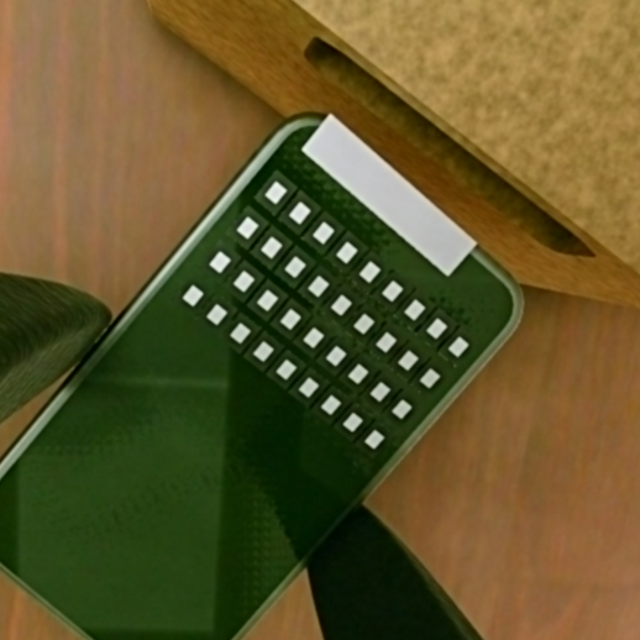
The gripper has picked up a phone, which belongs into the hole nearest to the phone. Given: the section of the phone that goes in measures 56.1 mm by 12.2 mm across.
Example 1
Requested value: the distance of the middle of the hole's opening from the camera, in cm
11.0 cm
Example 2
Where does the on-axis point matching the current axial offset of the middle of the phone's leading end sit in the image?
(420, 191)
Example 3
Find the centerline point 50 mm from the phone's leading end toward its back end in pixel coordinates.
(240, 413)
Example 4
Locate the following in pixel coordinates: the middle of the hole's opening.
(447, 154)
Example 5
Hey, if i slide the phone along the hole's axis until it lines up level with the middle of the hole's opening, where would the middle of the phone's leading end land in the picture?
(444, 162)
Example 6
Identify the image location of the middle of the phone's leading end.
(417, 196)
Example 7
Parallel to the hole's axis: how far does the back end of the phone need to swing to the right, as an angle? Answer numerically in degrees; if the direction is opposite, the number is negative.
2
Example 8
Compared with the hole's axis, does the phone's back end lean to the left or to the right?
left
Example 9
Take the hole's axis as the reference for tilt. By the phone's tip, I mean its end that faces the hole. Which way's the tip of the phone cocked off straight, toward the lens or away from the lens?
Away
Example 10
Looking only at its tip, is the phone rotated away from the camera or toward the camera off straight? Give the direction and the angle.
Away from the camera, 3°
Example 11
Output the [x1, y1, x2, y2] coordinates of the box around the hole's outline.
[303, 41, 593, 257]
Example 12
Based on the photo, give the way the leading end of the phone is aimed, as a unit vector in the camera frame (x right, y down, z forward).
[0.61, -0.78, -0.16]
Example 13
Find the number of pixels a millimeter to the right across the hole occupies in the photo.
6.1
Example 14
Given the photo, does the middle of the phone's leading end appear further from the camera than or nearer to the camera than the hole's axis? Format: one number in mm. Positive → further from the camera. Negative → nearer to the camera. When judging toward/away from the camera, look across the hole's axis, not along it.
4
